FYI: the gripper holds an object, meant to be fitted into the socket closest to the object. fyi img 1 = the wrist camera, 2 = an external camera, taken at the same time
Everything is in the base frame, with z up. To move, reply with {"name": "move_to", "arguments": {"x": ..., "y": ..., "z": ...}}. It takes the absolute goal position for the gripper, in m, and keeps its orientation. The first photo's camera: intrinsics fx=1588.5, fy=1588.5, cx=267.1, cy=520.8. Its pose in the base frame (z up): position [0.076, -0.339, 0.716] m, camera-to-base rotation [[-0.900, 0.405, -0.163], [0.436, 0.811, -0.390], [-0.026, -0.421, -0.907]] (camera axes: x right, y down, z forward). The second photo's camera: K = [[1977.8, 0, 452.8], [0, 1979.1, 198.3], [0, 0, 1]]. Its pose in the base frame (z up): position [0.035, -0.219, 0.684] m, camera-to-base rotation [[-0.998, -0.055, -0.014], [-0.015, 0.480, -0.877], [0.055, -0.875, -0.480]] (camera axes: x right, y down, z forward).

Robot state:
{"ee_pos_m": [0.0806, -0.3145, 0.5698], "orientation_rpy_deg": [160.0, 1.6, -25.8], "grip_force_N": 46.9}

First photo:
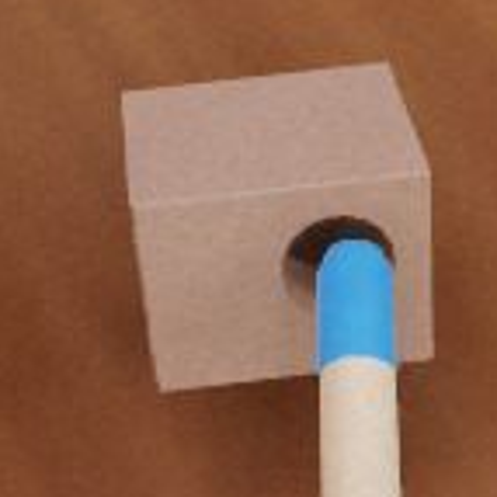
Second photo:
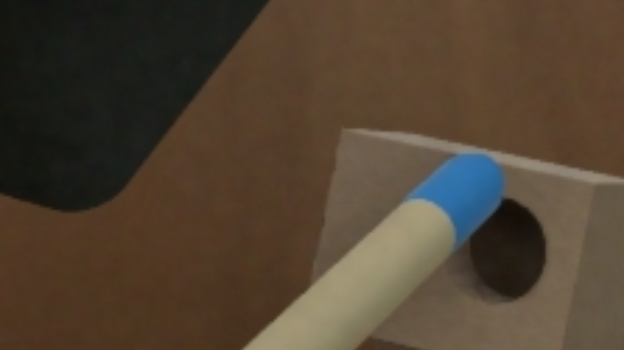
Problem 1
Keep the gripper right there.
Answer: {"name": "move_to", "arguments": {"x": 0.0806, "y": -0.3145, "z": 0.5698}}
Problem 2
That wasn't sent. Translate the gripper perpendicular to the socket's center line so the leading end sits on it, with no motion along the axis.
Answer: {"name": "move_to", "arguments": {"x": 0.0821, "y": -0.3107, "z": 0.5614}}
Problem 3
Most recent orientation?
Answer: [160.0, 1.6, -25.8]
